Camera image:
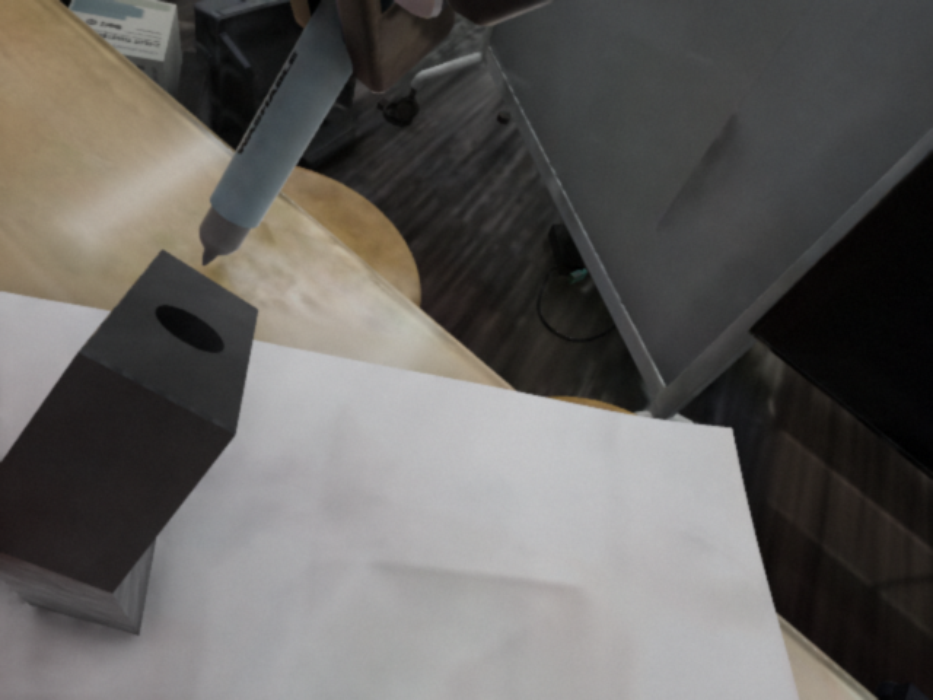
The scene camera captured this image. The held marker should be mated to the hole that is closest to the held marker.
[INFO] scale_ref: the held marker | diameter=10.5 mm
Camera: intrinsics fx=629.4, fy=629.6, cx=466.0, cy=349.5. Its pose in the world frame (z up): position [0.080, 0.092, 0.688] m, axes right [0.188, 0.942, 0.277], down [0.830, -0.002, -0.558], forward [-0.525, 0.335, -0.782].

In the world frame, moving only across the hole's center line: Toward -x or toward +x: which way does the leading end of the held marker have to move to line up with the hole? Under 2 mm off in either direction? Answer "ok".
+x

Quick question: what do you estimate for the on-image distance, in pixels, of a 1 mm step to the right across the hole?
5.0

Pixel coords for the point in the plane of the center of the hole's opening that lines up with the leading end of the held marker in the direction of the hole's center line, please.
(171, 308)

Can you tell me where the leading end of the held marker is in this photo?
(203, 264)

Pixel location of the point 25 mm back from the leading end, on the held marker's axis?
(259, 170)

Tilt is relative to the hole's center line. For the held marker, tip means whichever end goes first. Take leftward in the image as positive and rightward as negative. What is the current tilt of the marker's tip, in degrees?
-4°

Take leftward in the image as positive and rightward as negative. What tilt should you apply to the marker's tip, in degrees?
4°

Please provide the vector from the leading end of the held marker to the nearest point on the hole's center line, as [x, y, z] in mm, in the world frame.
[5.3, 4.0, 0.2]

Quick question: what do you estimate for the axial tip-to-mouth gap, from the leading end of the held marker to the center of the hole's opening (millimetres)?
12.2

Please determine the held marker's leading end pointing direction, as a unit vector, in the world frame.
[0.23, -0.43, -0.87]

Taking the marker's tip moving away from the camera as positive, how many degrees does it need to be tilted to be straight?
-15°

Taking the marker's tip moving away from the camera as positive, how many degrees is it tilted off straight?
15°

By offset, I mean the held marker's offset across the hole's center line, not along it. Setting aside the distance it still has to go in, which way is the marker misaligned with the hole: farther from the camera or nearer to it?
Farther

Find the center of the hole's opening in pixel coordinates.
(190, 328)
